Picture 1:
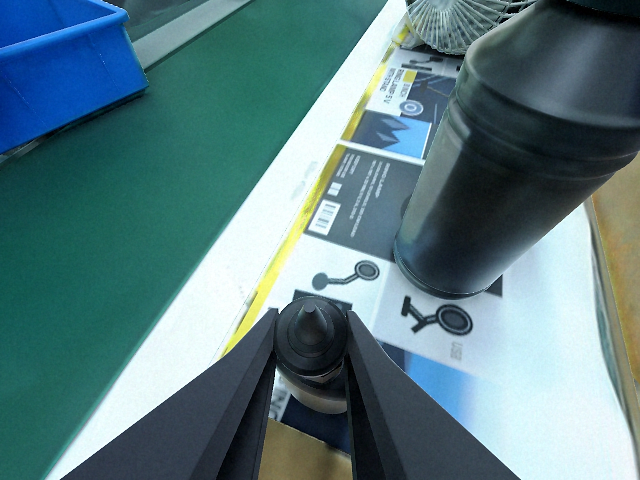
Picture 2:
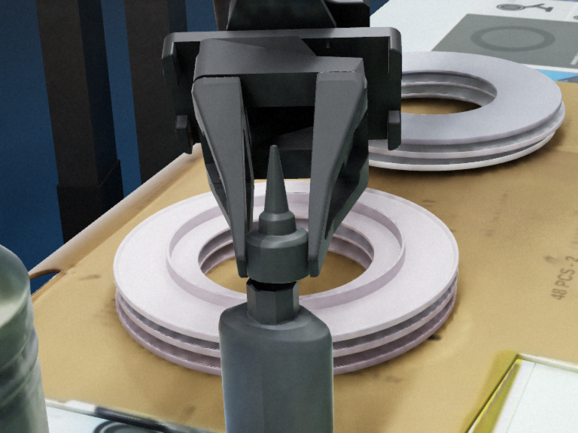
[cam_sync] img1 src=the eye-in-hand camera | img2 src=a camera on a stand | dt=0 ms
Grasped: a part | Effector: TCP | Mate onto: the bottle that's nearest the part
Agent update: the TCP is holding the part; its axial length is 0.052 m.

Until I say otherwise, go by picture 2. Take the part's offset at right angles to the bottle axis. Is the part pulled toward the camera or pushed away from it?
pulled
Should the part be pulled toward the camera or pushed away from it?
pushed
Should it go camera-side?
No.
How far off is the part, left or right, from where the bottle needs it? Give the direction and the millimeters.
2.8 mm right
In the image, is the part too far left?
No
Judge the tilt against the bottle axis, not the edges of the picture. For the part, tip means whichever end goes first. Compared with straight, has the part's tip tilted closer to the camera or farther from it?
Closer to the camera.
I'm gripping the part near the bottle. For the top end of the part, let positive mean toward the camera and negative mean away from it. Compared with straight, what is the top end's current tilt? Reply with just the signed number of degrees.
-8
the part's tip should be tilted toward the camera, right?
no
